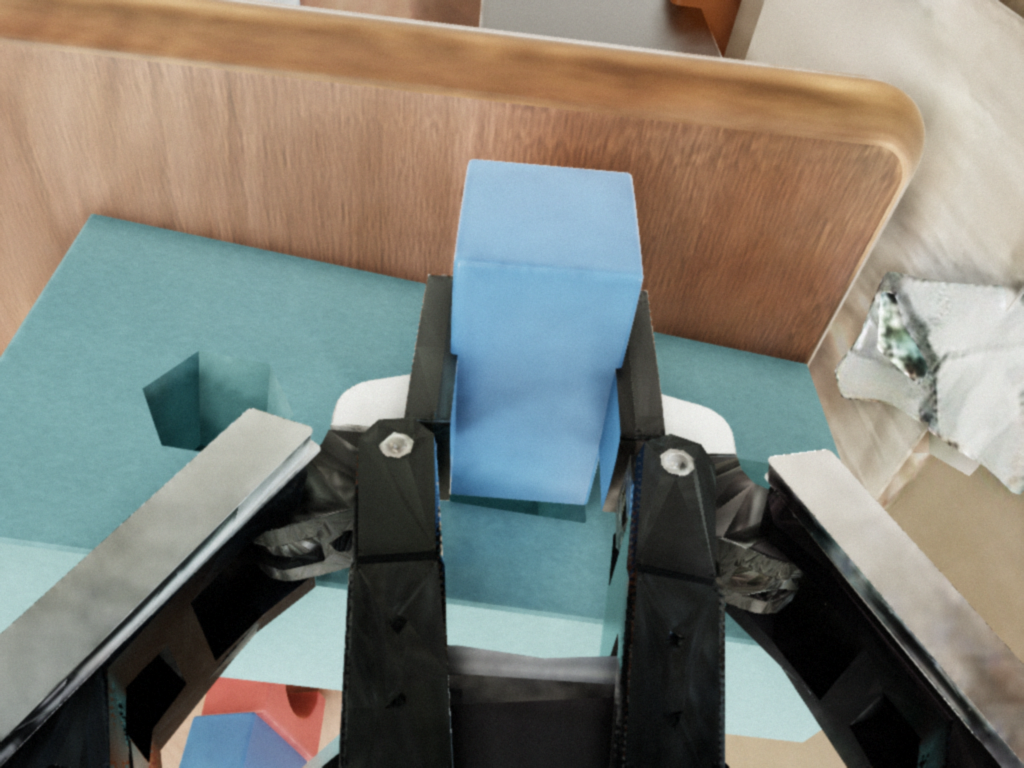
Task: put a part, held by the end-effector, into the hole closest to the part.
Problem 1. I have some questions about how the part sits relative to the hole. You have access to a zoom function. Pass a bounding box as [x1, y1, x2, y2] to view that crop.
[250, 40, 790, 580]
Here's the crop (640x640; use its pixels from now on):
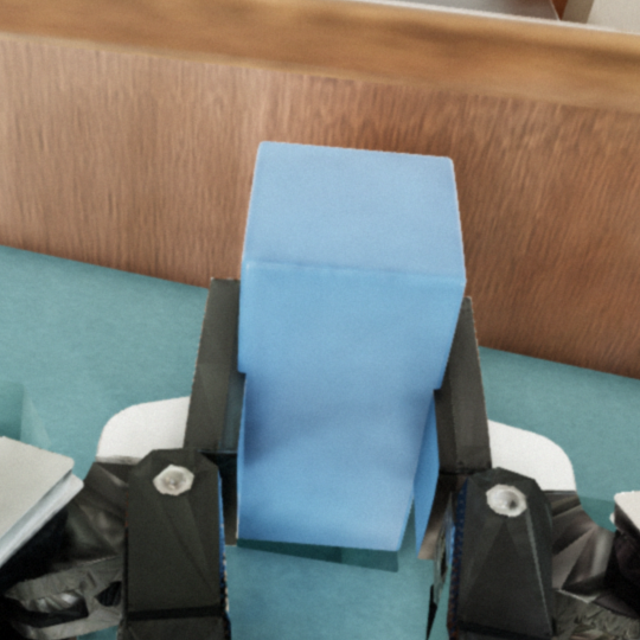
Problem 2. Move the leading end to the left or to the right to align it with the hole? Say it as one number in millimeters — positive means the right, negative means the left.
0.3
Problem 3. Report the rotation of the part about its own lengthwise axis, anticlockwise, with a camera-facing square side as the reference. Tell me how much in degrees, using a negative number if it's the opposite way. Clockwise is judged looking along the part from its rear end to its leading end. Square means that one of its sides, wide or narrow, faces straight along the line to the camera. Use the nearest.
3
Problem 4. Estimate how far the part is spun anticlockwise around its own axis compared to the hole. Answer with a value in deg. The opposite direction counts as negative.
-2
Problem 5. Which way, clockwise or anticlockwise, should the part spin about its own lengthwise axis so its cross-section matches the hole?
Anticlockwise
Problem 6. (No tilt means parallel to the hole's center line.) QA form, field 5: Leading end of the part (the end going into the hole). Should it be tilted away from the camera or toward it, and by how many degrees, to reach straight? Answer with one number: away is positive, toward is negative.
-4°
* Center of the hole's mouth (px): (316, 490)
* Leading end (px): (319, 480)
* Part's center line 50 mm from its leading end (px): (346, 262)
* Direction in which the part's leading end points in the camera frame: [-0.07, 0.69, 0.72]
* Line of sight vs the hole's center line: 41°
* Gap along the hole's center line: 3.1 mm
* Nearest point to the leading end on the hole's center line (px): (321, 480)
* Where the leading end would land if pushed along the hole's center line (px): (314, 490)
